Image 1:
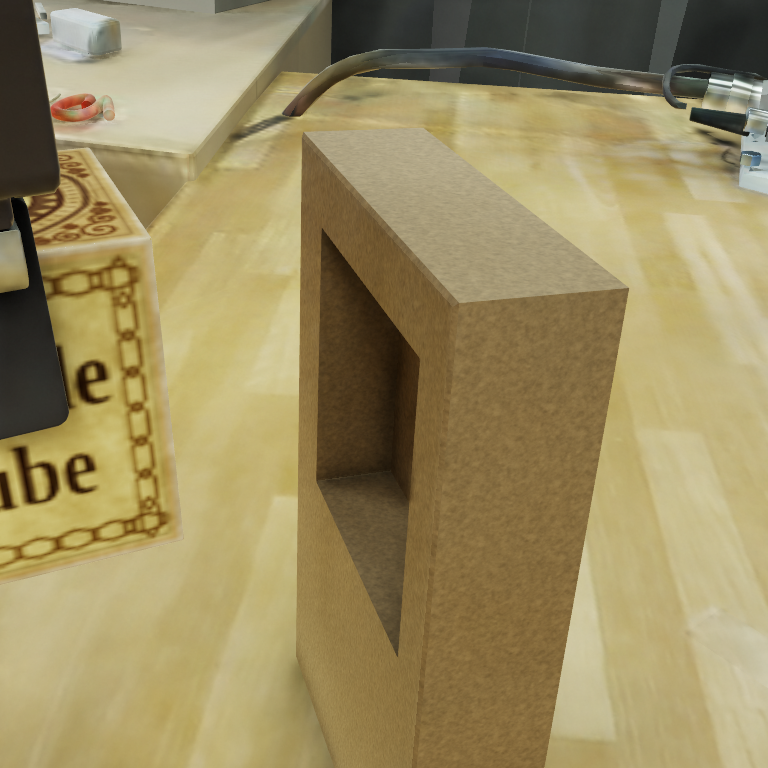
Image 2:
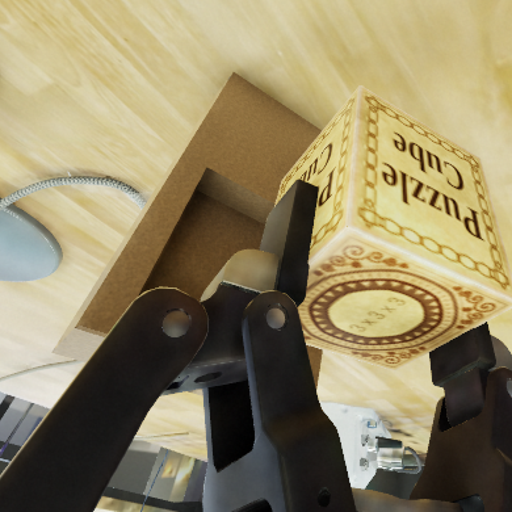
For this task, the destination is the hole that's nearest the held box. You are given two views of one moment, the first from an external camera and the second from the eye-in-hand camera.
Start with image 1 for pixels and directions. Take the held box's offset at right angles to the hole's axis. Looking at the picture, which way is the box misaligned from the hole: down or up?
Up

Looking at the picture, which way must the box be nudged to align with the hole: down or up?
Down

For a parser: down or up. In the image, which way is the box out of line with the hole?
up

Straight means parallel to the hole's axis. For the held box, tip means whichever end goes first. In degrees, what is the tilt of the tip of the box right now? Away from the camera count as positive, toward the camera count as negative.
+4°

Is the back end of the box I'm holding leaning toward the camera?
Yes.

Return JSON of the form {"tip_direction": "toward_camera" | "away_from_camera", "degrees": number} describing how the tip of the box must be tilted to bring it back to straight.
{"tip_direction": "toward_camera", "degrees": 4}

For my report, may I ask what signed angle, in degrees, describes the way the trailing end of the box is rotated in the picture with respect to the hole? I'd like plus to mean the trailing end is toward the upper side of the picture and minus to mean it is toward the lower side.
-5°

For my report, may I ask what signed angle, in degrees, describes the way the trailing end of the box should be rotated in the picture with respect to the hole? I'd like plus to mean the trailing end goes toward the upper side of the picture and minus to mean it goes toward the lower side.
+5°

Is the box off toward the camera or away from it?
away

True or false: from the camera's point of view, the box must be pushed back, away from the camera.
False
